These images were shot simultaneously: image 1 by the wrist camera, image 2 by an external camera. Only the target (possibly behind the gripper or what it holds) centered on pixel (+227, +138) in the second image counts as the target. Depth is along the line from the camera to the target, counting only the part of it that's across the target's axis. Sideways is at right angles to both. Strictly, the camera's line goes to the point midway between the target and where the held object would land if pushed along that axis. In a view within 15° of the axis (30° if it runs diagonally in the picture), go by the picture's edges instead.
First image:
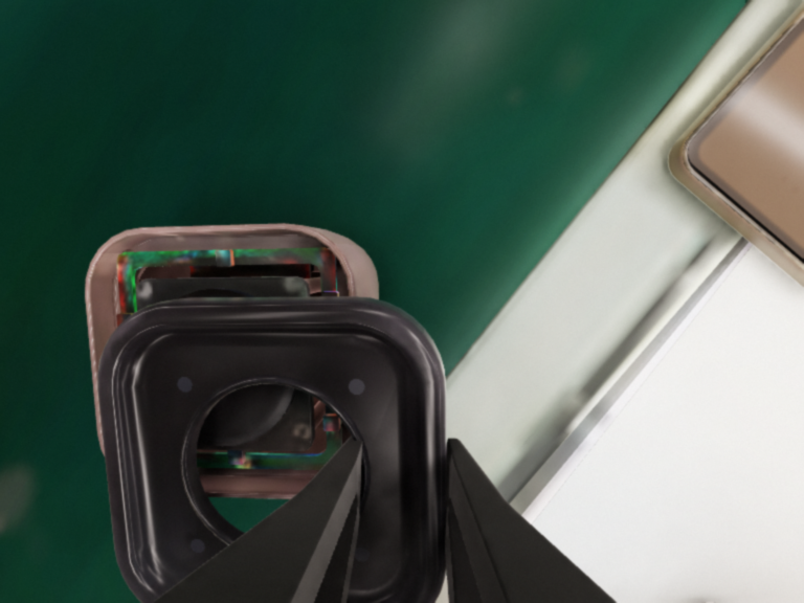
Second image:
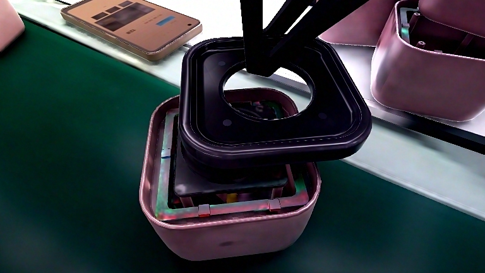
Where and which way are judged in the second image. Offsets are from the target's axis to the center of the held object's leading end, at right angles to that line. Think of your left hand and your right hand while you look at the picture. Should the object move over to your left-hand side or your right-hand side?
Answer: It should move over to the left-hand side.
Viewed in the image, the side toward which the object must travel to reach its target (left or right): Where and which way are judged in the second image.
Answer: Left
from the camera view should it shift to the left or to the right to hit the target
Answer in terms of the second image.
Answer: to the left
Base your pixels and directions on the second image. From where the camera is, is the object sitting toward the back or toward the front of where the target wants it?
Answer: back
